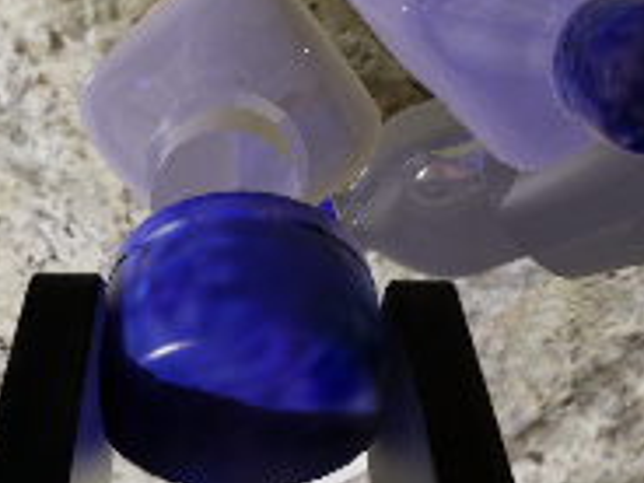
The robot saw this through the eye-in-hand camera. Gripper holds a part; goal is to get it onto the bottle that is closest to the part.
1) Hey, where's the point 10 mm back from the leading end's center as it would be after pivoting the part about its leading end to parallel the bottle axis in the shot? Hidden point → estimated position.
(241, 344)
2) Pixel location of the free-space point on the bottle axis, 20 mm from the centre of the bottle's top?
(225, 255)
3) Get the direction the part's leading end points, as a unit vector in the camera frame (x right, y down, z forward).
[-0.03, -0.59, 0.81]
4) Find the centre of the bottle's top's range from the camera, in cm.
12.4 cm
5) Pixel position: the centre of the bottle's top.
(226, 202)
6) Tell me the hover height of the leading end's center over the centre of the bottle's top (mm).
42.3 mm
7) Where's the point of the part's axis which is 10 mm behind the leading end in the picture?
(241, 362)
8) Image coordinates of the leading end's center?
(240, 296)
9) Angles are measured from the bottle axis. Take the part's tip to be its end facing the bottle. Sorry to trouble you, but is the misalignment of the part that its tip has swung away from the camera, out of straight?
No
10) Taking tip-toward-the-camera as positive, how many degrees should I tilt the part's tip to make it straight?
-15 degrees
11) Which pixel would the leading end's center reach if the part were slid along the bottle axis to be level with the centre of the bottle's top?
(237, 170)
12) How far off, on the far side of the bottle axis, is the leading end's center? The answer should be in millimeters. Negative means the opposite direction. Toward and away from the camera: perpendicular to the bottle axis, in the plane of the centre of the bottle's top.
-6.0
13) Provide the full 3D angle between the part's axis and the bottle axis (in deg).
15°
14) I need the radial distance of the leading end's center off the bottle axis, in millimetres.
6.3 mm
